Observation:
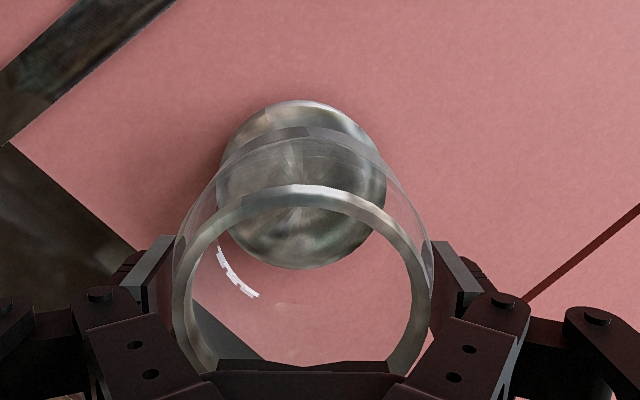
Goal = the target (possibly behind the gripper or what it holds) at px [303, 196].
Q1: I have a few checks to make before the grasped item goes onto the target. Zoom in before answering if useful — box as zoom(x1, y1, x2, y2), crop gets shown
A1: zoom(130, 80, 450, 400)
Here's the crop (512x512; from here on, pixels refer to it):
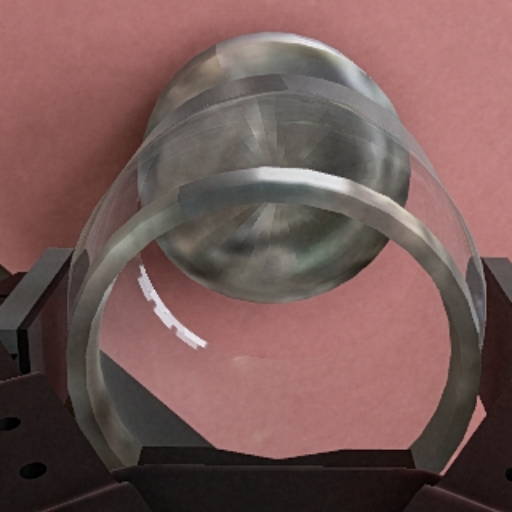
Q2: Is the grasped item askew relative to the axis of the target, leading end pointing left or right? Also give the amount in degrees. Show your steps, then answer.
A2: Leading end at [281, 232]
50 mm back along its center line: [276, 338]
If it were straight, that would be at [307, 338]
The difference has a component of 30.3 px left
At about 5.78 px/mm, that's 30.3 / 5.78 = 5.2 mm
Its back end leans asin(5.2 / 50) = 6° that way, so its leading end points right
So: 6 degrees right
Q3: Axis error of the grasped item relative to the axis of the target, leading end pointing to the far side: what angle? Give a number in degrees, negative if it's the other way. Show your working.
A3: Leading end at [281, 232]
50 mm back along its center line: [276, 338]
If it were straight, that would be at [307, 338]
The difference has a component of 7.2 px to the near side
At about 5.08 px/mm, that's 7.2 / 5.08 = 1.4 mm
Its back end leans asin(1.4 / 50) = 2° that way, so its leading end points to the far side
So: 2
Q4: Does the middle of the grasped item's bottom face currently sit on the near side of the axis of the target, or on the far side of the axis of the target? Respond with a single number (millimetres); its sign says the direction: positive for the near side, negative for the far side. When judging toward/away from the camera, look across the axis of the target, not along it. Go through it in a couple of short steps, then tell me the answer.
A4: Leading end at [281, 232], target at [277, 186]
Gap along the axis ≈ 13.1 mm
Pushed straight on, it lands at [277, 213]
Its miss has a component of 26.1 px to the far side
Scale that way ≈ 3.77 px/mm
Offset = 26.1 / 3.77 = 6.9 mm
So: -6.9
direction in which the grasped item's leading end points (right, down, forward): [-0.01, -0.32, 0.95]
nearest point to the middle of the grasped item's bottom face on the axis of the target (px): [282, 203]
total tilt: 6 degrees
